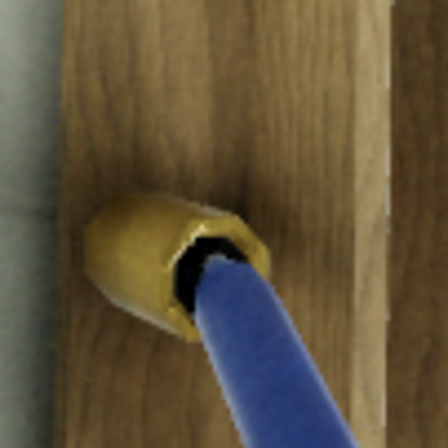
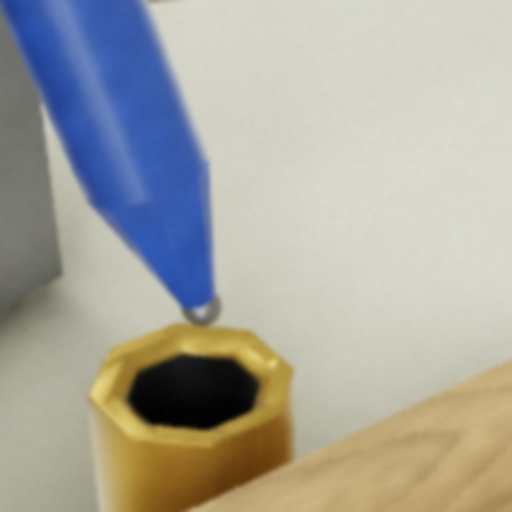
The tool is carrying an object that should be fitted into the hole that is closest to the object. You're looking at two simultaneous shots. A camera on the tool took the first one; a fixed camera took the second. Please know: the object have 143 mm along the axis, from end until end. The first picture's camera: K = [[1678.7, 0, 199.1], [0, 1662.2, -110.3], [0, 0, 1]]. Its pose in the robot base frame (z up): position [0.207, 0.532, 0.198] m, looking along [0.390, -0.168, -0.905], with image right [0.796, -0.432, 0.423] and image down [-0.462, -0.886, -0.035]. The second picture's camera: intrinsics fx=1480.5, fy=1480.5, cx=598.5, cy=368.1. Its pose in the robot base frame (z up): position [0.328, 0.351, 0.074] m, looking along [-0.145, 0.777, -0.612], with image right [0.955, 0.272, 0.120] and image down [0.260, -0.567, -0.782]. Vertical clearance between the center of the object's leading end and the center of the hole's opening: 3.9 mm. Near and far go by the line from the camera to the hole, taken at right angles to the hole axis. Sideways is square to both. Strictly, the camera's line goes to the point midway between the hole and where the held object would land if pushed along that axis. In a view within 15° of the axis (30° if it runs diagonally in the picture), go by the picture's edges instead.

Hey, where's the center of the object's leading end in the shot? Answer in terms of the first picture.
(214, 261)
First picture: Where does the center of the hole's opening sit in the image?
(214, 278)
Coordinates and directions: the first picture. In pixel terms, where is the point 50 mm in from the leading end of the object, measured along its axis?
(291, 427)
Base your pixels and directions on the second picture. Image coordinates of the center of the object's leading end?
(208, 323)
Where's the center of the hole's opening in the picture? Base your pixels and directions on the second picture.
(193, 380)
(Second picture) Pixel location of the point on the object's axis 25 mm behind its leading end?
(102, 69)
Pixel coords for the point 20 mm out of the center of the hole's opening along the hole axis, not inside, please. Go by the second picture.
(182, 191)
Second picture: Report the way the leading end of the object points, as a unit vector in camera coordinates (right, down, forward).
[0.20, 0.81, 0.55]
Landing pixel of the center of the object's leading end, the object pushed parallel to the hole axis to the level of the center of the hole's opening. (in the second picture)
(210, 357)
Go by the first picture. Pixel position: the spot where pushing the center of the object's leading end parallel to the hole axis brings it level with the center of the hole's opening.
(202, 257)
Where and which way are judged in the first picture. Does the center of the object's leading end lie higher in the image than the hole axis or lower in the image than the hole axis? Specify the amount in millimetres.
Higher, 2.0 mm
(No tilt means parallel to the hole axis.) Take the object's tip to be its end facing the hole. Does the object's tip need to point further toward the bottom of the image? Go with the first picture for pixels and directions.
Yes
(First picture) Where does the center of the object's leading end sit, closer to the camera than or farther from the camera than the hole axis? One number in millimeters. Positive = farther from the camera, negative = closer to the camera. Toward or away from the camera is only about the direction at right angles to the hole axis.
-3.0
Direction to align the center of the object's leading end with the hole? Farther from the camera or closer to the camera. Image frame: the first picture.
Farther
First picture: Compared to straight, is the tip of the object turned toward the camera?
No
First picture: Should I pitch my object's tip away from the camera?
No.
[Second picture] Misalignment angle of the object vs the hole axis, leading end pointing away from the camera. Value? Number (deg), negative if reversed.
-8
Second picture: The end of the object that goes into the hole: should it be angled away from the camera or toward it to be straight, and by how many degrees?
Away from the camera, 8°
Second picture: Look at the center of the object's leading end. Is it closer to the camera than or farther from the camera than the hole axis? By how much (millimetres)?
Farther, 3.3 mm
